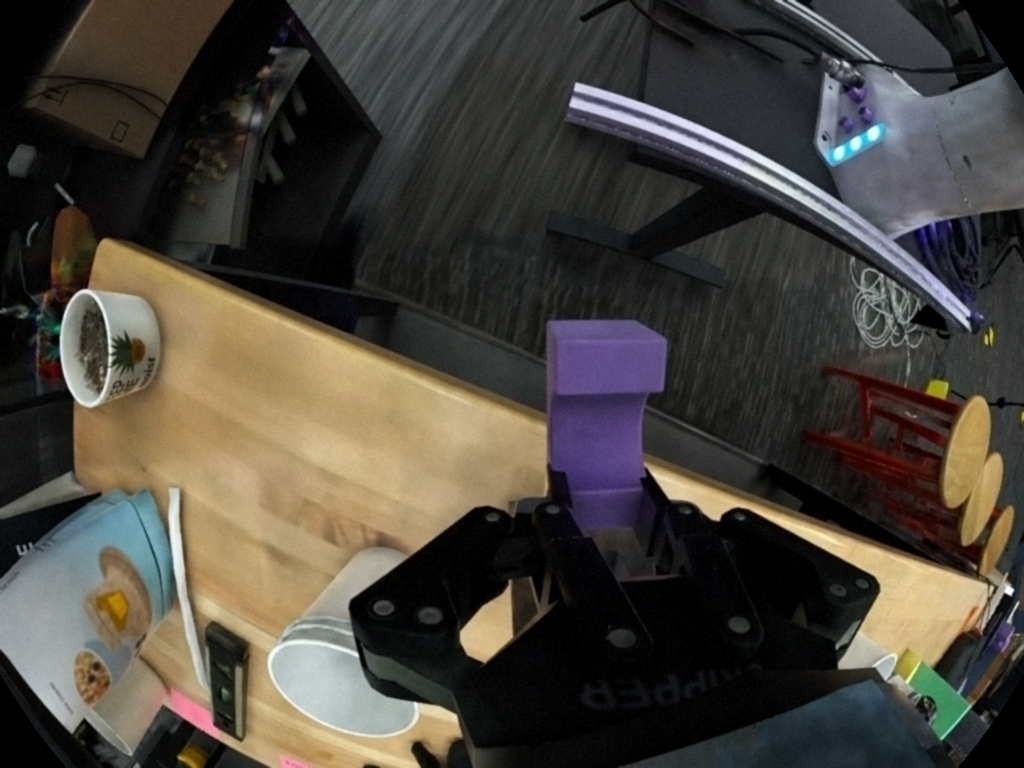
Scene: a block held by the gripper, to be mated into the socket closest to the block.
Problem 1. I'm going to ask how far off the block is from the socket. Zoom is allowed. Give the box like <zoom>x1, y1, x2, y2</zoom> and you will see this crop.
<zoom>400, 240, 890, 730</zoom>
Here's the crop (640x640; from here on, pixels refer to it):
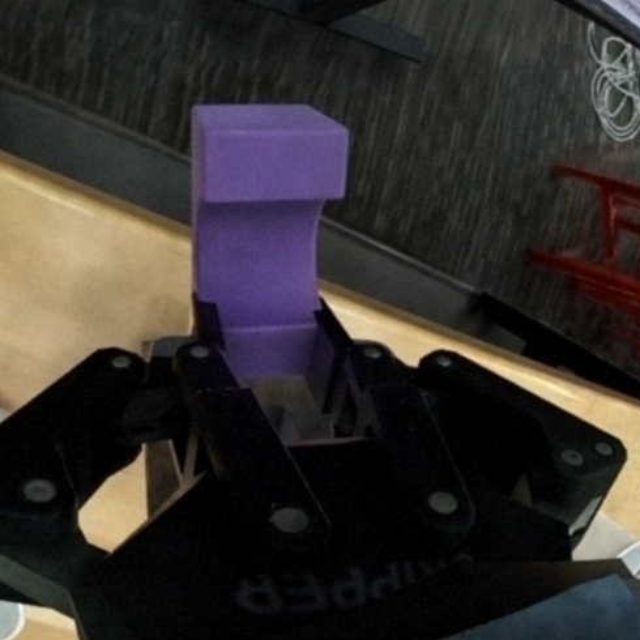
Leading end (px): (251, 343)
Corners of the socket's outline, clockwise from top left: (177, 412), (283, 405), (316, 471), (187, 484)
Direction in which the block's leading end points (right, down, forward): [0.03, 0.95, 0.31]
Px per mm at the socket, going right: 3.0
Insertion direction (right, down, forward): [0.01, 0.99, 0.14]

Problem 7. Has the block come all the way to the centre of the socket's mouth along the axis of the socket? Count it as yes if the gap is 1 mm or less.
No
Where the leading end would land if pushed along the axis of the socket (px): (246, 419)

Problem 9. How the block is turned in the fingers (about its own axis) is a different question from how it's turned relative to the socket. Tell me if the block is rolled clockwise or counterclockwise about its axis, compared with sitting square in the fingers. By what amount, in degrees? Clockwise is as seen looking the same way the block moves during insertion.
Counterclockwise, 2°

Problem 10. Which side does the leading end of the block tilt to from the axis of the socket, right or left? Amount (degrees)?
Left, 1°

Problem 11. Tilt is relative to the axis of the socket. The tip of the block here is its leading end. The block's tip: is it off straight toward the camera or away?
Away, by 10°.

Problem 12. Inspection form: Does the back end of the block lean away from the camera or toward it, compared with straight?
The back end leans 10° toward the camera.

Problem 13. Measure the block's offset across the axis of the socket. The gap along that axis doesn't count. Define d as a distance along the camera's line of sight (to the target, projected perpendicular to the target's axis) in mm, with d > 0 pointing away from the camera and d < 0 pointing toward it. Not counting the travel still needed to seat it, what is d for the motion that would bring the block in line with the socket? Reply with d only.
-14.1

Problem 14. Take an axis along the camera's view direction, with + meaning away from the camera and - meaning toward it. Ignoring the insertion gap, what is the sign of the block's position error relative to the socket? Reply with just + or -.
+

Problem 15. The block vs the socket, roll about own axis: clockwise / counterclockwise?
Clockwise
